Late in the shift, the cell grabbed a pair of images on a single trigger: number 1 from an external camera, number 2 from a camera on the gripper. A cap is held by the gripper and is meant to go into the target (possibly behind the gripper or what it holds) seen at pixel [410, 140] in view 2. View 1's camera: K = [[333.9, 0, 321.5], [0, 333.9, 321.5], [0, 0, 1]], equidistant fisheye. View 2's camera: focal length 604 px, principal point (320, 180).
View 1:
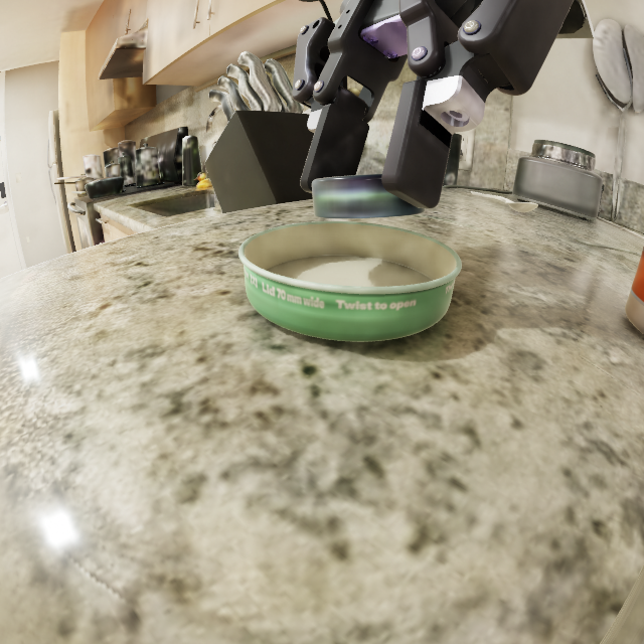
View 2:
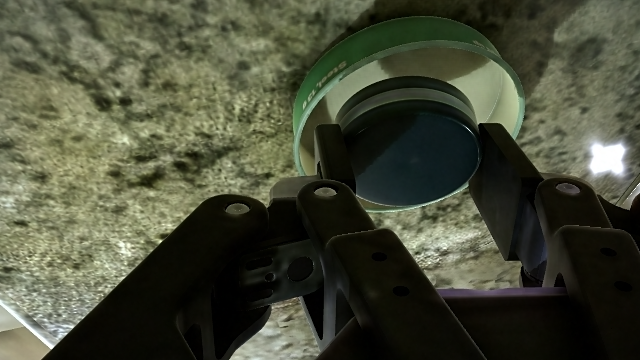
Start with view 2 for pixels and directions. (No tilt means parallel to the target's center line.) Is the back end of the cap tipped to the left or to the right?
left
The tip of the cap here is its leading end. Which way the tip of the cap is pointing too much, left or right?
It points too much to the right.
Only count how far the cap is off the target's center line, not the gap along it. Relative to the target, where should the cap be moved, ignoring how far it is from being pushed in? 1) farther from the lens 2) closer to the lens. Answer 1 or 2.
1
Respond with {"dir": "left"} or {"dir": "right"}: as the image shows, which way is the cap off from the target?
{"dir": "left"}
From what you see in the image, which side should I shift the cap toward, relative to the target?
The right
